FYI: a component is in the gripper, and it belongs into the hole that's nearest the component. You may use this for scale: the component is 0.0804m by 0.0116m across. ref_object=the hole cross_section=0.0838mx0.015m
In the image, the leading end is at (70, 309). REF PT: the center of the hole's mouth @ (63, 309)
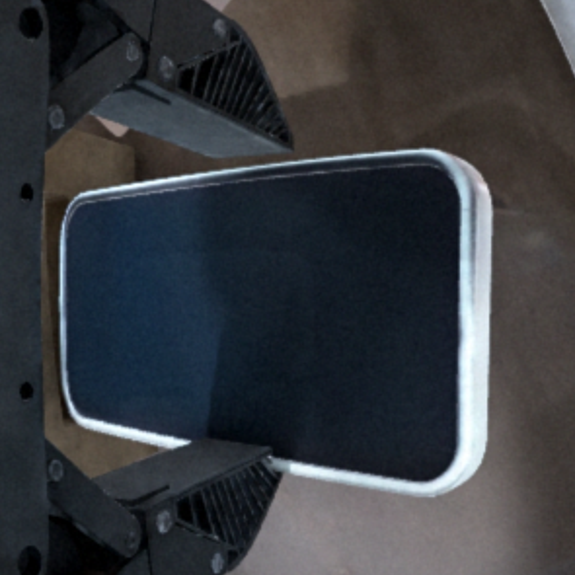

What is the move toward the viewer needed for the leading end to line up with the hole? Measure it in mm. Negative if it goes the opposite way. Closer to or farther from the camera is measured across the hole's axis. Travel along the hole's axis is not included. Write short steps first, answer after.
Leading end at (70, 309), hole at (63, 309)
Gap along the axis ≈ 4.1 mm
Pushed straight in, it lands at (62, 310)
Its miss has a component of 0.9 px toward the viewer
Scale that way ≈ 1.69 px/mm
Offset = 0.9 / 1.69 = 0.5 mm
So: -0.5
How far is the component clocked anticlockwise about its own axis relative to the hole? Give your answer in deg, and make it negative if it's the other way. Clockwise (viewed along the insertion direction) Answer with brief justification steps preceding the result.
Across its leading end, its midline runs from (72, 219) to (73, 399)
Matched to the hole, that would run from (70, 219) to (74, 398)
So it's rolled about 1° clockwise
So: -1
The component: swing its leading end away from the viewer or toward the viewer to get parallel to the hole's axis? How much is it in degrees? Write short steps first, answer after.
If it were straight, the component would be seen about 50° from end-on
It's seen about 33° from end-on
Its rear end leans 50 - 33 = 17° toward the viewer, so its leading end points away from the viewer
So: 17° toward
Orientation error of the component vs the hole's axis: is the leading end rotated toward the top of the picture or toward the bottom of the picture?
up
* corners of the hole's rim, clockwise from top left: (44, 191), (69, 195), (88, 420), (64, 428)
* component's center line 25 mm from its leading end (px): (109, 311)
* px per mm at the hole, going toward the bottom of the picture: 2.8
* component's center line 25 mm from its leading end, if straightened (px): (123, 302)
